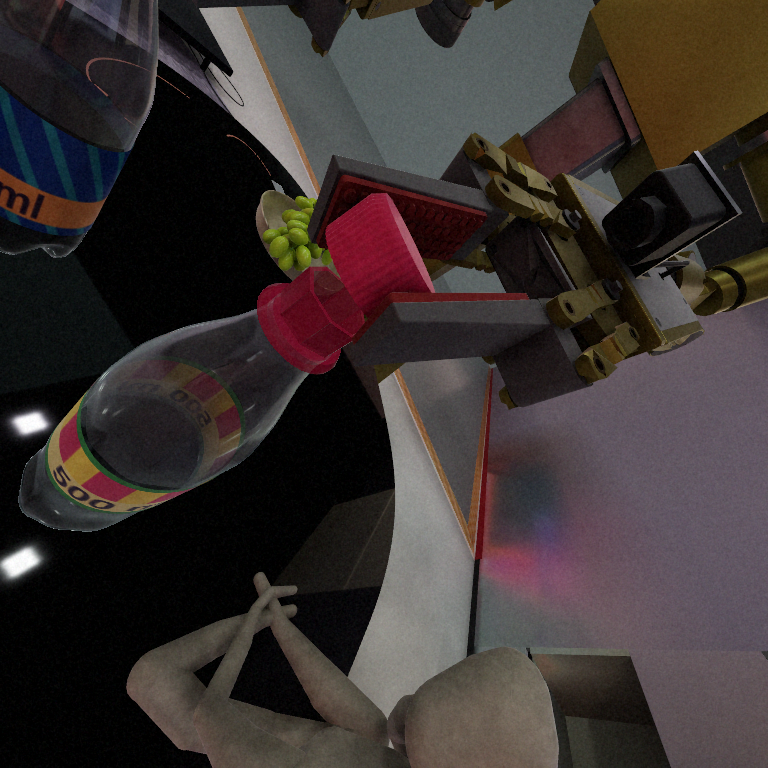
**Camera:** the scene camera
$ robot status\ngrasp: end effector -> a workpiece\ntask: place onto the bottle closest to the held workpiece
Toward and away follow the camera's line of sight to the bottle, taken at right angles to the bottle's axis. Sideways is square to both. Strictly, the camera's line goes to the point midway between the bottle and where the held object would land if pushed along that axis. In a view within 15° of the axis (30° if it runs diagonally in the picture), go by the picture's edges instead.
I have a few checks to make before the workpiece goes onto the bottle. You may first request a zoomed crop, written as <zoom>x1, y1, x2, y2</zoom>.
<zoom>230, 220, 450, 440</zoom>
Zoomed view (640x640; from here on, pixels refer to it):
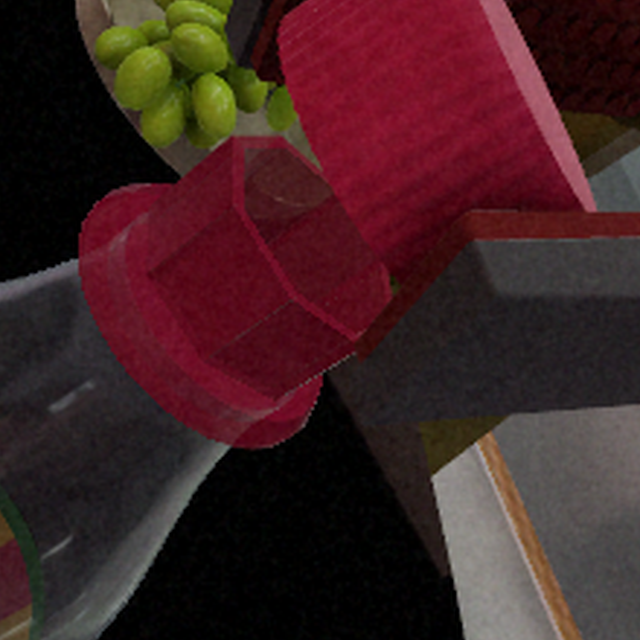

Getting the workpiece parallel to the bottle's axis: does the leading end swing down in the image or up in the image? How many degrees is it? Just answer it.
down, 4°

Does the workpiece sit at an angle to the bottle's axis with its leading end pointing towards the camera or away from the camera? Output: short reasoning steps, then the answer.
Leading end at (381, 172)
10 mm back along its center line: (473, 116)
If it were straight, that would be at (467, 109)
The difference has a component of 2.2 px away from the camera
At about 2.64 px/mm, that's 2.2 / 2.64 = 0.8 mm
Its back end leans asin(0.8 / 10) = 5° that way, so its leading end points towards the camera
Answer: towards
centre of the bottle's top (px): (320, 238)
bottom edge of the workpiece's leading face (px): (460, 311)
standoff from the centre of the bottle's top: 10.2 mm
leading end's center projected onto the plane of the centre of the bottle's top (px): (304, 230)
